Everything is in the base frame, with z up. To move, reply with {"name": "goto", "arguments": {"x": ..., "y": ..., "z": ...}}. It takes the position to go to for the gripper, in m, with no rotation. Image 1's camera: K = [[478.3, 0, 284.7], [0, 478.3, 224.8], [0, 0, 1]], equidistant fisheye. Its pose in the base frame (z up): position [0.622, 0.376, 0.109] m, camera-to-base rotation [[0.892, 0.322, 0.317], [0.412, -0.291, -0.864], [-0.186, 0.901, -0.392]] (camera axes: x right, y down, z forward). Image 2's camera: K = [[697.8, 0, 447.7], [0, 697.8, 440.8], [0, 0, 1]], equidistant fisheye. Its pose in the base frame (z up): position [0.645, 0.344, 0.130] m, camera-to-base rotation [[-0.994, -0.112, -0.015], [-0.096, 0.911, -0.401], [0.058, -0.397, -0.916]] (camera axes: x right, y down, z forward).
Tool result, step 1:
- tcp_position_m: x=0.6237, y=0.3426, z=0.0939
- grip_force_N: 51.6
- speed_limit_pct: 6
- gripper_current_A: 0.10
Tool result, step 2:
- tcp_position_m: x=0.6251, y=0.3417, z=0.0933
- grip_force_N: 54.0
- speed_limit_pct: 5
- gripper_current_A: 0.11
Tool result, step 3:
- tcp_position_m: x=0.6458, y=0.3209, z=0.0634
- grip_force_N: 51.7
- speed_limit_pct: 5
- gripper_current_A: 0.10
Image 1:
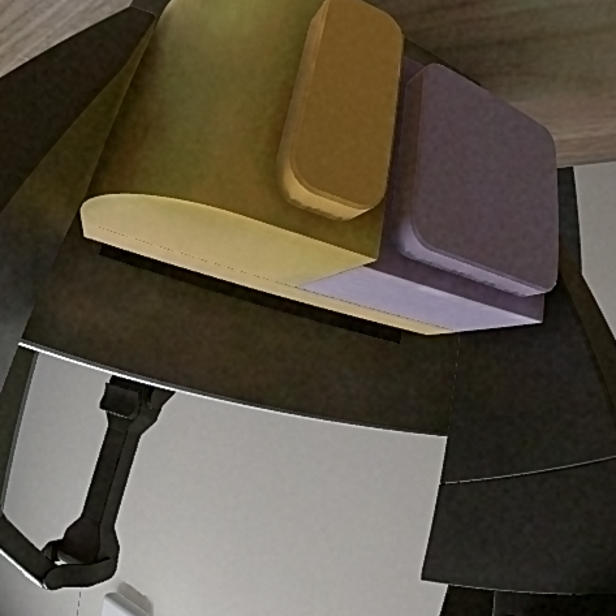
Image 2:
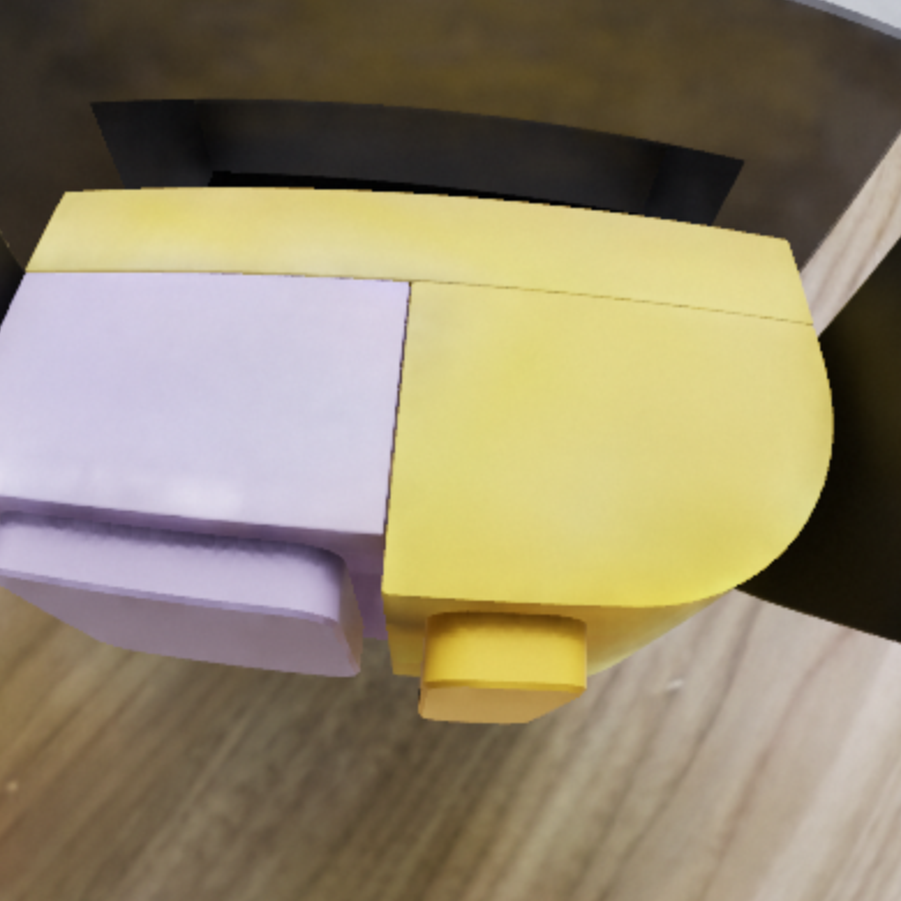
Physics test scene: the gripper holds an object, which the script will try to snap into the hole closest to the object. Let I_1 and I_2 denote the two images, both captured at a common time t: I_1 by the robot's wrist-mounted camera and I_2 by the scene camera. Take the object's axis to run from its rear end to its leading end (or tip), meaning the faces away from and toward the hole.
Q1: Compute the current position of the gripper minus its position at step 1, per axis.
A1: x=0.0221, y=-0.0217, z=-0.0305
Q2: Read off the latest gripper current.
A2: 0.10 A
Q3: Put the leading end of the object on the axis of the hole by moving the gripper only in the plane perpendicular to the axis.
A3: {"name": "goto", "arguments": {"x": 0.6487, "y": 0.3209, "z": 0.0625}}
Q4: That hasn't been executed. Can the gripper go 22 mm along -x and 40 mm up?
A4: {"name": "goto", "arguments": {"x": 0.6238, "y": 0.3209, "z": 0.1034}}
